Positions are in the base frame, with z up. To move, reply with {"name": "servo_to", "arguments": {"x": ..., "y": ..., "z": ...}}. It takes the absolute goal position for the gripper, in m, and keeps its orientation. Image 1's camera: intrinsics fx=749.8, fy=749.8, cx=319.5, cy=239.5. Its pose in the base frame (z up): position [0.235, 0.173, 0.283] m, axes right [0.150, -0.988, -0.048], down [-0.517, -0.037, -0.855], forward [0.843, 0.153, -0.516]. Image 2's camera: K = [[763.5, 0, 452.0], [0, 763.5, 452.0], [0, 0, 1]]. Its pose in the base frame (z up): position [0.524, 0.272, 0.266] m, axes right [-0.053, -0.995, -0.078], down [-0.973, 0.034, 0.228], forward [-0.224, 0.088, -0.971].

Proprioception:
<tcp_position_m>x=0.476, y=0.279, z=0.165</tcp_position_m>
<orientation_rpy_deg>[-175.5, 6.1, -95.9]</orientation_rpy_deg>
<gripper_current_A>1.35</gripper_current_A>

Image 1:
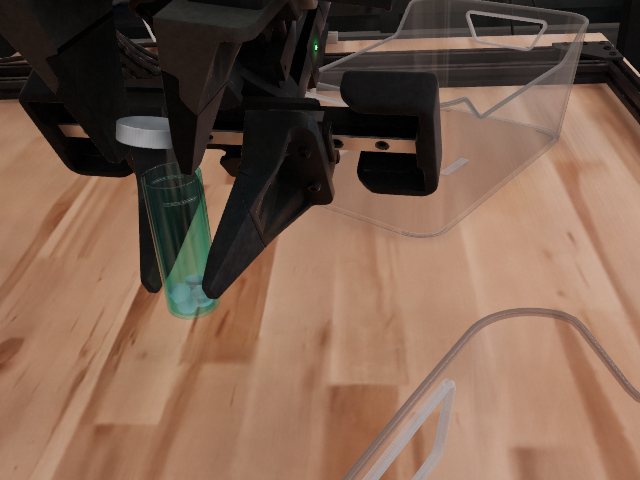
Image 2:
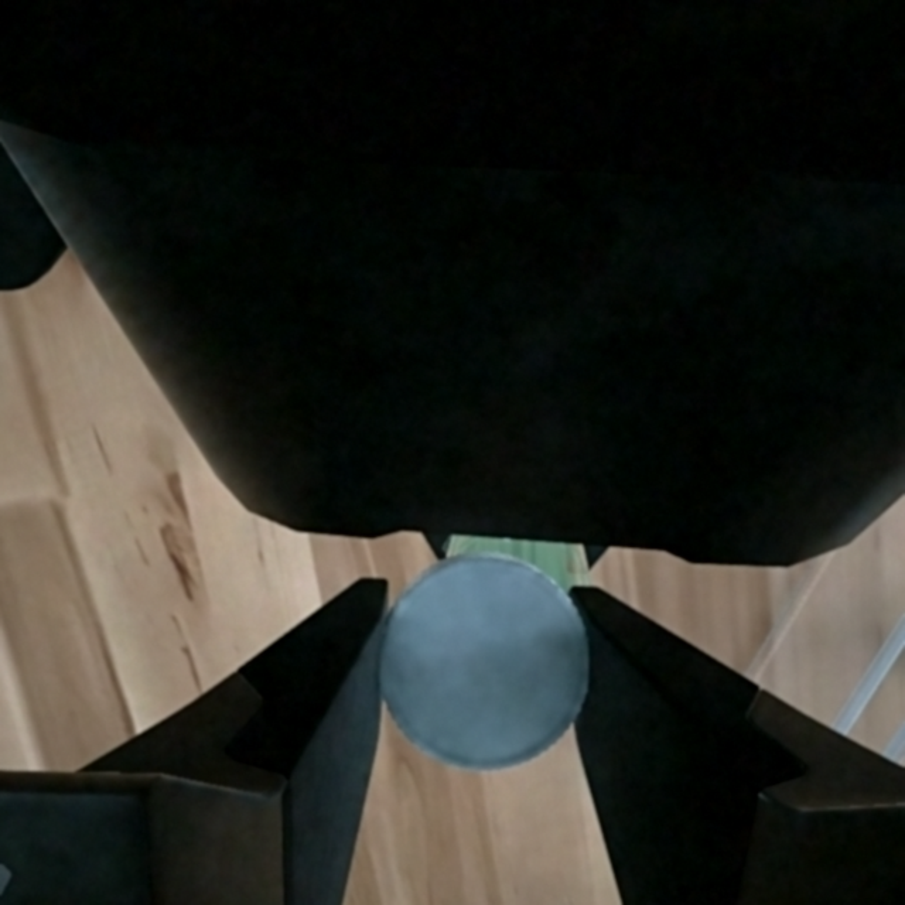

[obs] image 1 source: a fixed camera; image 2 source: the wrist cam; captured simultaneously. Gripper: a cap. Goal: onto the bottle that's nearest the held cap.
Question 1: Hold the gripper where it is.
{"name": "servo_to", "arguments": {"x": 0.476, "y": 0.279, "z": 0.165}}

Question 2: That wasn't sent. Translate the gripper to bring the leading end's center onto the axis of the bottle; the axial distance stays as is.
{"name": "servo_to", "arguments": {"x": 0.477, "y": 0.275, "z": 0.165}}
